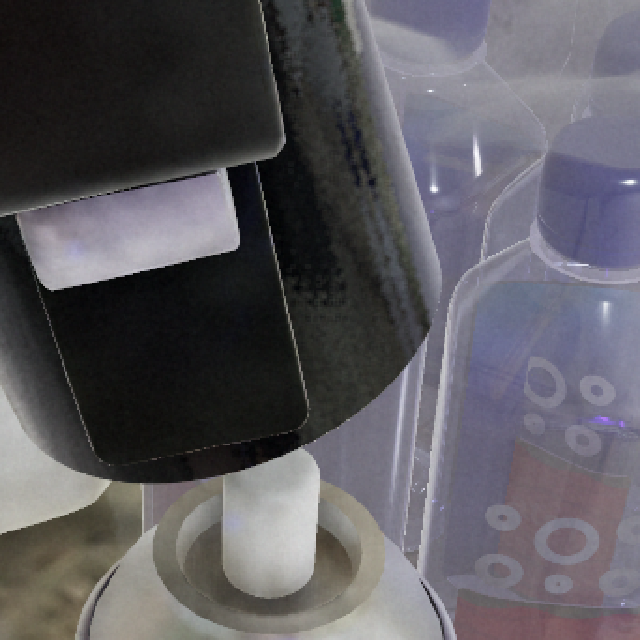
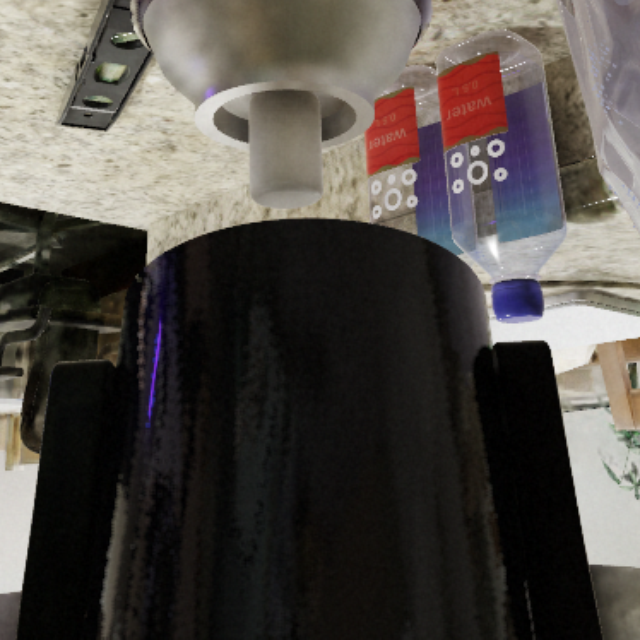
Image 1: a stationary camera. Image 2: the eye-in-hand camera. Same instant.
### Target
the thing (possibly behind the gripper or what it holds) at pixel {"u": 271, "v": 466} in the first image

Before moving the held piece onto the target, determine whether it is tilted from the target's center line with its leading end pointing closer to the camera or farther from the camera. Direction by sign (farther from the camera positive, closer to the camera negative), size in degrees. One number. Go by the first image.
2

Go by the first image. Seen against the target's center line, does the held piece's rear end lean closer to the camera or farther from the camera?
Closer

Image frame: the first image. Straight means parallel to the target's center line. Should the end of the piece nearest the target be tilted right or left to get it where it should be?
left

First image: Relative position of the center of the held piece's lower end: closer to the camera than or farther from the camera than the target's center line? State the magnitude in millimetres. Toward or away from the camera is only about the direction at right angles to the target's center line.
Farther, 2 mm
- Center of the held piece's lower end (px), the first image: (219, 323)
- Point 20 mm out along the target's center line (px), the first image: (276, 337)
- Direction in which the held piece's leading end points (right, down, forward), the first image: [0.32, 0.71, 0.63]
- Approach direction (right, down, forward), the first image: [0.02, 0.76, 0.65]
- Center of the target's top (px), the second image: (286, 200)
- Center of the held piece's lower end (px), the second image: (306, 318)
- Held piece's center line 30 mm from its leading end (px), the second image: (308, 537)
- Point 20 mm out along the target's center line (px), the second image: (289, 325)
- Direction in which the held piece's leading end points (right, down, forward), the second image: [-0.02, -0.78, 0.63]
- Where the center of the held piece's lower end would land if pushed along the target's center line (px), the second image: (302, 186)
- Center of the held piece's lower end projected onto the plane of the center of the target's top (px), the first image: (218, 453)

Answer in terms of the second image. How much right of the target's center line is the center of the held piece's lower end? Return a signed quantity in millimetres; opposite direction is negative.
3

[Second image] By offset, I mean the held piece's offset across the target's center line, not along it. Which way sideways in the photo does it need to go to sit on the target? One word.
left

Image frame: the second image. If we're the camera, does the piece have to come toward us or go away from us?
away from us

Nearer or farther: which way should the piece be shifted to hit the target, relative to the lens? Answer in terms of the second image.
Farther
